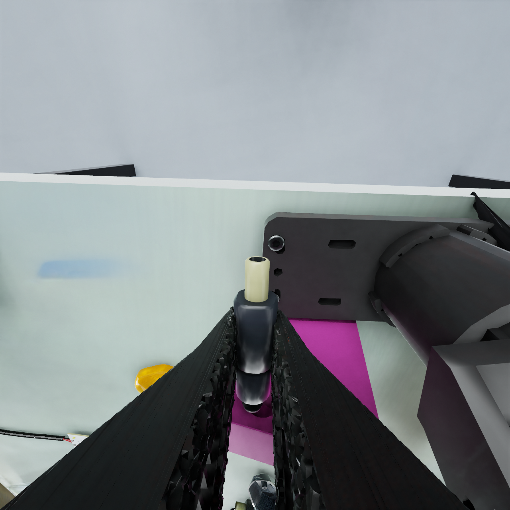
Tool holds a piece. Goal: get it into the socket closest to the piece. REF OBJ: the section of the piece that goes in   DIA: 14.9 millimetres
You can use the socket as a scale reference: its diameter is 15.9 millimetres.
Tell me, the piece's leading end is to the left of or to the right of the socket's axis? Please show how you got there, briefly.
Leading end at (252, 404), socket at (262, 399)
Gap along the axis ≈ 2.7 mm
Pushed straight in, it lands at (252, 408)
Its miss has a component of 9.2 px left
Scale that way ≈ 2.19 px/mm
Offset = 9.2 / 2.19 = 4.2 mm
Final answer: Left
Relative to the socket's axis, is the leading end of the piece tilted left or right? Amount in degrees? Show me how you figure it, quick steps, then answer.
Leading end at (252, 404)
50 mm back along its center line: (255, 303)
If it were straight, that would be at (257, 315)
The difference has a component of 3.2 px left
At about 2.73 px/mm, that's 3.2 / 2.73 = 1.2 mm
Its tail end leans asin(1.2 / 50) = 1° that way, so its leading end points right
Final answer: Right, 1°
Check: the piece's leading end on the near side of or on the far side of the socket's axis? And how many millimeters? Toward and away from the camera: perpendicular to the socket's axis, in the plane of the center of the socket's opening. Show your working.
Leading end at (252, 404), socket at (262, 399)
Gap along the axis ≈ 2.7 mm
Pushed straight in, it lands at (252, 408)
Its miss has a component of 10.1 px to the near side
Scale that way ≈ 2.23 px/mm
Offset = 10.1 / 2.23 = 4.5 mm
Final answer: Near side, 4.5 mm
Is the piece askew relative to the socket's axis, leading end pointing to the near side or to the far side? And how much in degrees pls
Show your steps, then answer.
If it were straight, the piece would be seen about 31° from end-on
It's seen about 41° from end-on
Its tail end leans 41 - 31 = 10° to the far side, so its leading end points to the near side
Final answer: Near side, 10°
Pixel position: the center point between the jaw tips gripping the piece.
(255, 318)
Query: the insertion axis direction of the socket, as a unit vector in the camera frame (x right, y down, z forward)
[-0.04, 0.90, 0.43]
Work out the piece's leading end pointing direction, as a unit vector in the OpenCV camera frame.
[-0.03, 0.96, 0.27]
